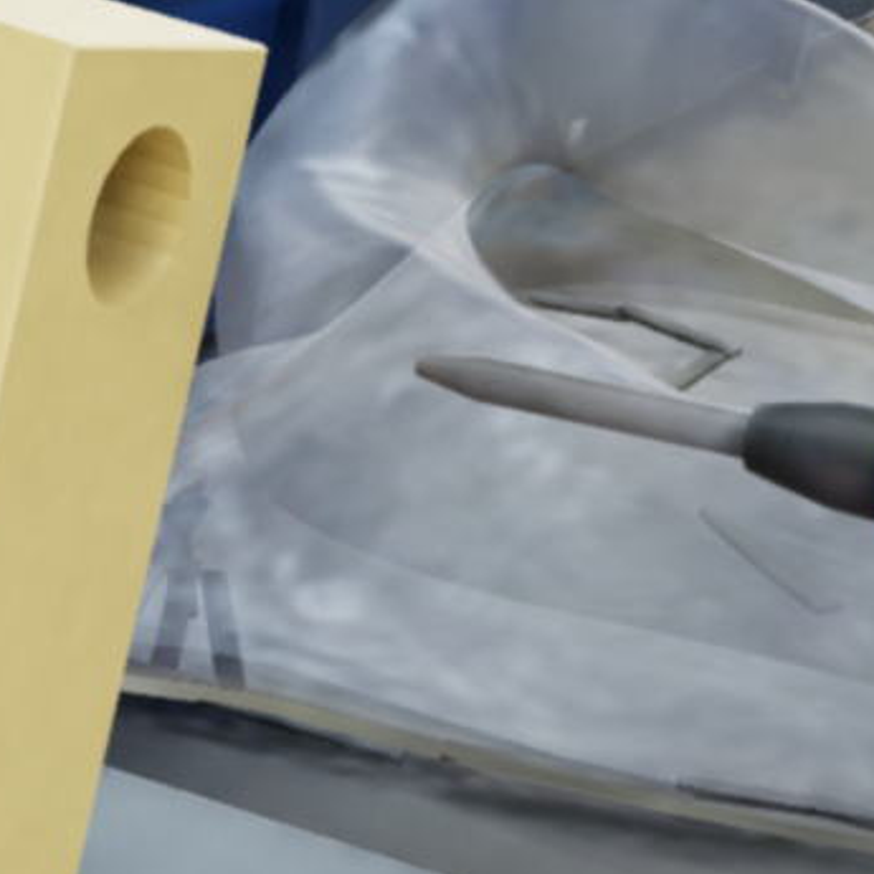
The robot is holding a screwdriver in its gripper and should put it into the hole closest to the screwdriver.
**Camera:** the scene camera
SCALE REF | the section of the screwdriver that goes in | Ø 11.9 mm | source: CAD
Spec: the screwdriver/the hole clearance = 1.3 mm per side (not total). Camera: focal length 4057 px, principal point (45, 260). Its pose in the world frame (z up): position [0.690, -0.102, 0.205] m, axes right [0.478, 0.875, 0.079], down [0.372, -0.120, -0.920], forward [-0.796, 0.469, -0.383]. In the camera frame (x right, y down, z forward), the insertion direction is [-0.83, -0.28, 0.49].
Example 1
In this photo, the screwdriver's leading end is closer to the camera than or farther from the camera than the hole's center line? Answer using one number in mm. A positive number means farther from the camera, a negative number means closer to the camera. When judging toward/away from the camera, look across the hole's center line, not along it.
-0.7
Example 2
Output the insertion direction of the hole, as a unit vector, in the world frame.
[-0.89, -0.46, 0.00]
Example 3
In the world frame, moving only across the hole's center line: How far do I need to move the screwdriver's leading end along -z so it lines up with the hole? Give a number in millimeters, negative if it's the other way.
-3.3
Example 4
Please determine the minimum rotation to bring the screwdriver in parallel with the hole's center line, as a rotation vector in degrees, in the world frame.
[-2, 5, -2]
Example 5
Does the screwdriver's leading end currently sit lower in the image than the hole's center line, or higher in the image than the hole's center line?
lower
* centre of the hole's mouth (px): (139, 218)
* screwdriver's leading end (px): (419, 365)
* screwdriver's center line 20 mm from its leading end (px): (673, 419)
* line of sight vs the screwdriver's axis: 65.6 deg
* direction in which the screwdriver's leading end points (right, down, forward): [-0.85, -0.18, 0.50]
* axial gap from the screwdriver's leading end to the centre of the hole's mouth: 26.4 mm
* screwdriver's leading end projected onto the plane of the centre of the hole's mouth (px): (119, 266)
